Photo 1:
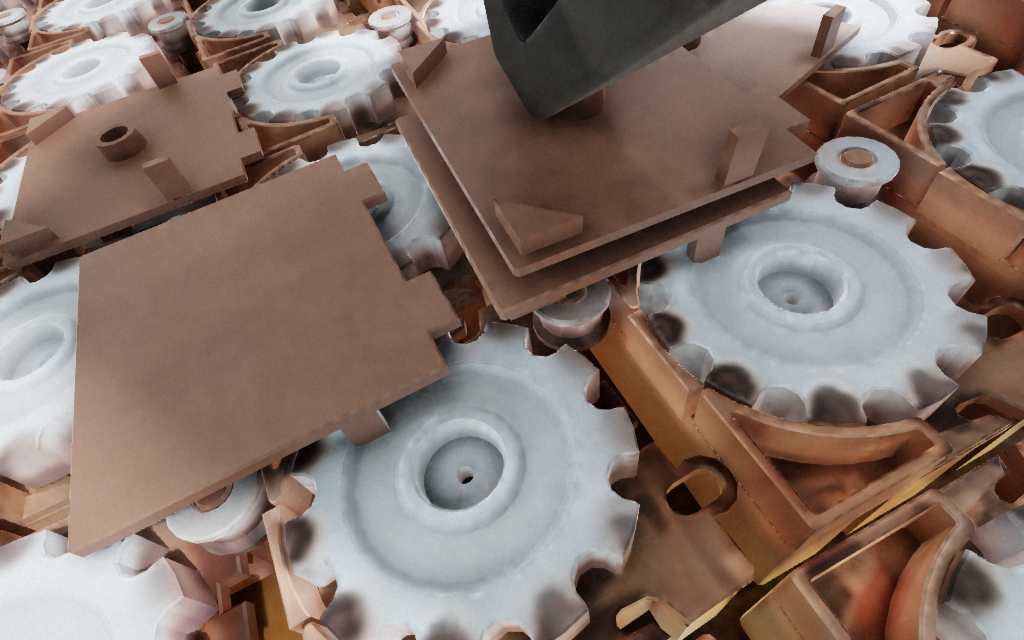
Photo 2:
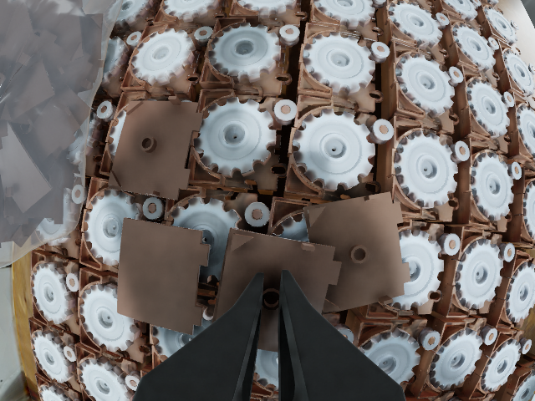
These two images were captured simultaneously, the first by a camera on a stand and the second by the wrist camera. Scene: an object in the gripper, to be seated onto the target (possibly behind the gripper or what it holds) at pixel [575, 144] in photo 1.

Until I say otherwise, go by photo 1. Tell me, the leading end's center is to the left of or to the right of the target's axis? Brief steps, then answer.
Leading end at [587, 109], target at [575, 144]
Gap along the axis ≈ 5.5 mm
Pushed straight on, it lands at [588, 137]
Its miss has a component of 13.4 px to the right
Scale that way ≈ 5.71 px/mm
Offset = 13.4 / 5.71 = 2.3 mm
Answer: right
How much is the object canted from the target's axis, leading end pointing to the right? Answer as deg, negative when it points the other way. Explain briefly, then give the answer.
Leading end at [587, 109]
10 mm back along its center line: [590, 52]
If it were straight, that would be at [586, 51]
The difference has a component of 4.2 px to the right
At about 6.55 px/mm, that's 4.2 / 6.55 = 0.6 mm
Its back end leans asin(0.6 / 10) = 3° that way, so its leading end points to the left
Answer: -3
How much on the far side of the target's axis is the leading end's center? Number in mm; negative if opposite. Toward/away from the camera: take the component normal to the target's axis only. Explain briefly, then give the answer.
Photo 1: leading end at [587, 109], target at [575, 144]
Photo 2: leading end at [276, 297], target at [270, 294]
Let g be the gap along the axis, d the offset away from photo 1's camera, and s the offset to the right in photo 1
s ≈ 2.3 mm
In photo 1 it looks 5.4 mm out along the axis: 0.82 g + 0.57 d - 0.01 s = 5.4
In photo 2 it looks 1.1 mm out along the axis: 0.26 g - 0.84 d + 0.48 s = 1.1
Solving: g = 5.4 mm, d = 1.7 mm
Answer: 1.7
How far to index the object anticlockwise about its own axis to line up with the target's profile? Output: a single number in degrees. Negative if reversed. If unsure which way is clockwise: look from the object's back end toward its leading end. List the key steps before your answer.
Across its leading end, its midline runs from [443, 158] to [718, 65]
Matched to the target, that would run from [442, 157] to [719, 66]
So it's rolled about 1° anticlockwise
Answer: -1
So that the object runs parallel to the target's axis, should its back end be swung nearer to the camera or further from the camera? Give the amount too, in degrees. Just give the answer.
2° further
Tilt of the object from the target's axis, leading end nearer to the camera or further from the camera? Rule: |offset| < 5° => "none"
none
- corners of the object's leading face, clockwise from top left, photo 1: [392, 74], [633, 2], [836, 154], [515, 280]
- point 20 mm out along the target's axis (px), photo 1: [569, 27]
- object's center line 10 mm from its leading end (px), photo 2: [277, 304]
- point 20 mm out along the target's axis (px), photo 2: [269, 306]
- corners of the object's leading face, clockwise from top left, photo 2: [231, 228], [343, 248], [316, 355], [213, 338]
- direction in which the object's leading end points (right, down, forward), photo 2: [0.02, 0.04, 1.00]
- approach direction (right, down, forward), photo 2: [0.05, 0.10, 0.99]
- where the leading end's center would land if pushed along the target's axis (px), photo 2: [276, 294]
